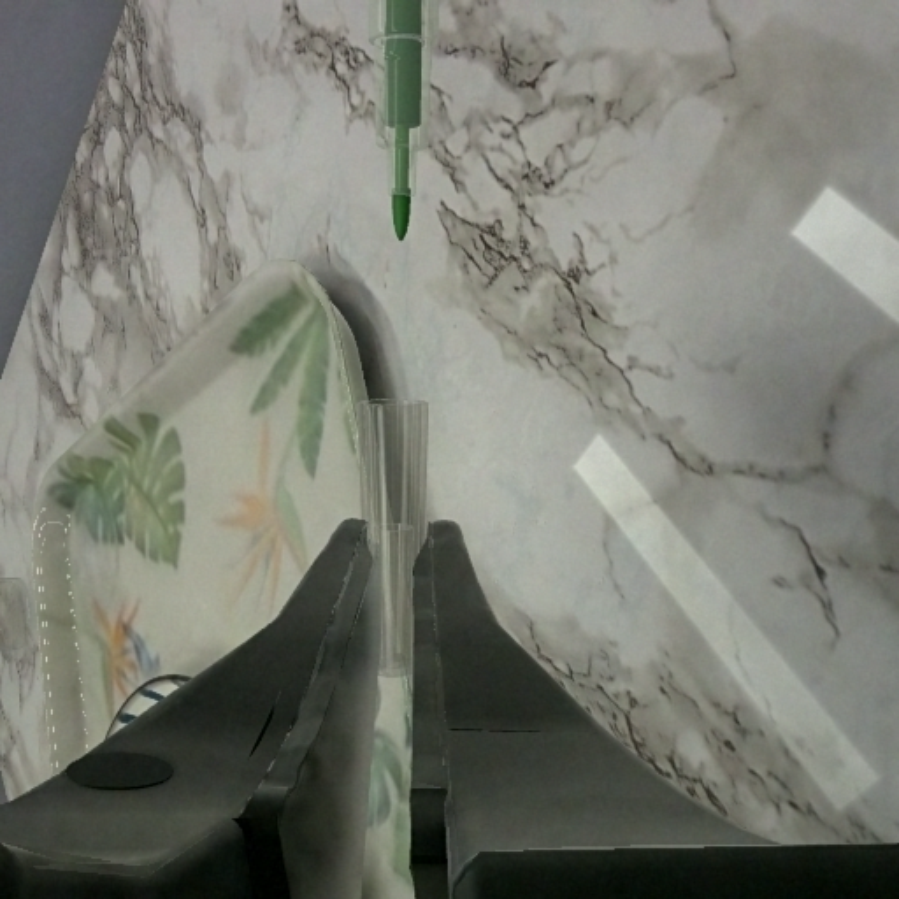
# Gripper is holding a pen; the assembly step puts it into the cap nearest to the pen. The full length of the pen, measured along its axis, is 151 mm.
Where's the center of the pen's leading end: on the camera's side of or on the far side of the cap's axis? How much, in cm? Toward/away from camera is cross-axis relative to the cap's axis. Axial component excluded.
Hard to tell from this view: probably between 0.8 cm to the camera's side and 0.6 cm to the far side. A closer look or another angle would help.

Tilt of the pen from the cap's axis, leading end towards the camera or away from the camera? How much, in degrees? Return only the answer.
Away, 0.2°

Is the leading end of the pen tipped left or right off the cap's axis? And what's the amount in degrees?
Left, 0.7°

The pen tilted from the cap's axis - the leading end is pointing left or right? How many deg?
Left, 0.7°

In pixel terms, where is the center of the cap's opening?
(393, 402)

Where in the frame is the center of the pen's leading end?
(400, 241)

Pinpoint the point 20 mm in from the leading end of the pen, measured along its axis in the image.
(402, 95)

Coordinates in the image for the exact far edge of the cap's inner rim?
(393, 400)

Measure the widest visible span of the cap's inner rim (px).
57 px

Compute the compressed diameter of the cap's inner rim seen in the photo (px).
5 px

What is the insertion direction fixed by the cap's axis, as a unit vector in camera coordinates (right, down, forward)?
[-0.01, 0.99, 0.13]

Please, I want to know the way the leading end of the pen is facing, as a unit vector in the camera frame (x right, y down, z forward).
[-0.02, 0.99, 0.13]

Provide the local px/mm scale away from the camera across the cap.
0.6

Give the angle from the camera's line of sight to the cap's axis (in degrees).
85.2°

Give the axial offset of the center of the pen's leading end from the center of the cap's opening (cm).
2.3 cm

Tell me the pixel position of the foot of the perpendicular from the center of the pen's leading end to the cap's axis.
(392, 242)

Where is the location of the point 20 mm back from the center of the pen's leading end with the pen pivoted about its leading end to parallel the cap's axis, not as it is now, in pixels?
(401, 95)

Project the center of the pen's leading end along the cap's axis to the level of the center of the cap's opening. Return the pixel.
(400, 404)
